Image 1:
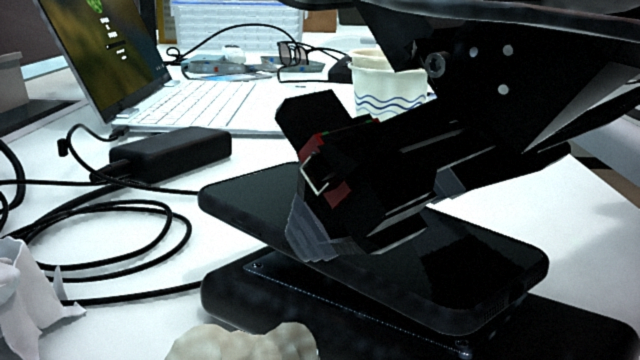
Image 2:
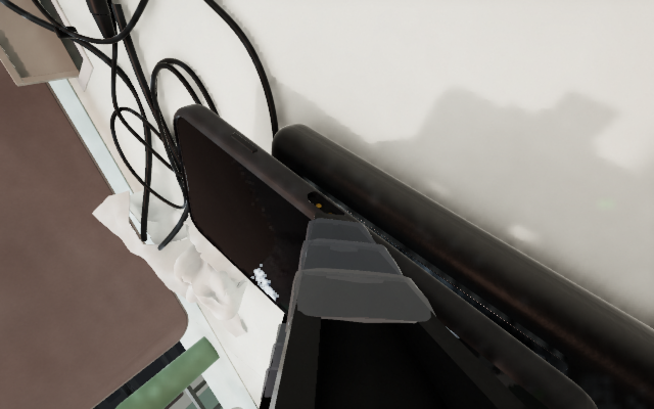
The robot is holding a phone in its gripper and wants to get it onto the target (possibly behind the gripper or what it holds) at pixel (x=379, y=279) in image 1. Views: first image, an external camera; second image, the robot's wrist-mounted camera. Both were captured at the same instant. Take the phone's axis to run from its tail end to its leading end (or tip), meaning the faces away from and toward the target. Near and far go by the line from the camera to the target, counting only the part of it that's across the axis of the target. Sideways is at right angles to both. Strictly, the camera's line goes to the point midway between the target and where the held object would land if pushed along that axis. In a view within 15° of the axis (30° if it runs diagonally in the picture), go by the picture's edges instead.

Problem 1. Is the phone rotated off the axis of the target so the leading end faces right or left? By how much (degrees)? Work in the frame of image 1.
2 deg left
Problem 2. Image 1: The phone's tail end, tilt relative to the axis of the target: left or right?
Right
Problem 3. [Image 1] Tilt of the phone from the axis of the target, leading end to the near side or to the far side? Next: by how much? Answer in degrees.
3 deg to the far side
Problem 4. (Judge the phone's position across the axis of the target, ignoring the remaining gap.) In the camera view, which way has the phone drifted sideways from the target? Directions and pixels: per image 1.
To the left
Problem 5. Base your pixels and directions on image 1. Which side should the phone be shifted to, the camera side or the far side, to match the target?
The camera side, 16.3 mm.
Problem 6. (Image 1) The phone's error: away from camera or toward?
Away from the camera.
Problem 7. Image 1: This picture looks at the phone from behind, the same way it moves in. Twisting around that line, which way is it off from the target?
Clockwise.
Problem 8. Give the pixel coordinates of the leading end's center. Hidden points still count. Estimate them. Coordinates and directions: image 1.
(356, 238)
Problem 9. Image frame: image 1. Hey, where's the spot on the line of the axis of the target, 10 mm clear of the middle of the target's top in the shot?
(380, 260)
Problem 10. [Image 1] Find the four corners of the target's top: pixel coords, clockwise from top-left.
(238, 267), (319, 228), (531, 292), (470, 357)
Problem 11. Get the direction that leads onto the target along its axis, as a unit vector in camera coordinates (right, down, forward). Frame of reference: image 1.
[-0.02, 0.95, 0.31]
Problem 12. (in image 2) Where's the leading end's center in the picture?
(325, 271)
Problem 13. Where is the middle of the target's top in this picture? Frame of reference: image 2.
(372, 289)
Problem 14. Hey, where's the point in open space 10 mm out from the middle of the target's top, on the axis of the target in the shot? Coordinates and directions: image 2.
(360, 304)
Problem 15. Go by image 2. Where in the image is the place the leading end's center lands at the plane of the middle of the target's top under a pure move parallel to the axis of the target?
(344, 254)
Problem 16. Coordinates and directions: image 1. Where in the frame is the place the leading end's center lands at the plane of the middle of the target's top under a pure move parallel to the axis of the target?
(356, 263)
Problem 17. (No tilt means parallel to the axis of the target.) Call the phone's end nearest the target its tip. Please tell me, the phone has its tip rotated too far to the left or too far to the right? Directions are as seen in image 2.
Too far to the left.
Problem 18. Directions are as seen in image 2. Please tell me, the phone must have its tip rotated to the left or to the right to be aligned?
To the right.
